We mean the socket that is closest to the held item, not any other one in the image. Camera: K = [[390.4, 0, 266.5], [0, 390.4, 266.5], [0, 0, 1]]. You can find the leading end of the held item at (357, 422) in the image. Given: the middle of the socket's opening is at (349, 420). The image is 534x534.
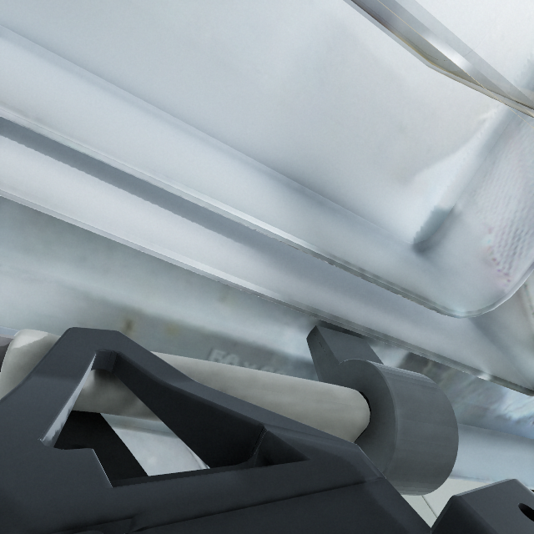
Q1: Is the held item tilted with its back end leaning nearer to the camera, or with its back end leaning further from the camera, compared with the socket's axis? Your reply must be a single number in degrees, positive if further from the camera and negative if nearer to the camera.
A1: 1

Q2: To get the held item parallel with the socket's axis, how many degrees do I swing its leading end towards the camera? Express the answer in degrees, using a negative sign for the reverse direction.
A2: -1

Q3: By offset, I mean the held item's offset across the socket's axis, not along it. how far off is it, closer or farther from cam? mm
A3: closer, 7.3 mm

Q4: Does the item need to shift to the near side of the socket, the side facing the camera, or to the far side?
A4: far

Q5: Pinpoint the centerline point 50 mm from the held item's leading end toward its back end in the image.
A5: (241, 403)

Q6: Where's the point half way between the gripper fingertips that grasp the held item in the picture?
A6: (81, 373)

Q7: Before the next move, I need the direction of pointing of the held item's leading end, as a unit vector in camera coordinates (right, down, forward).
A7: [0.87, 0.29, 0.41]

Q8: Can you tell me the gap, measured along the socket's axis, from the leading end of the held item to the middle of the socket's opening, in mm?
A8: 2.0 mm

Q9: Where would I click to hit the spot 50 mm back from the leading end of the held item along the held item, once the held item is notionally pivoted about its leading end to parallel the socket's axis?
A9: (242, 404)

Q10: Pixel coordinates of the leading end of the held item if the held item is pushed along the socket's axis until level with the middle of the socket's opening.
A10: (361, 422)
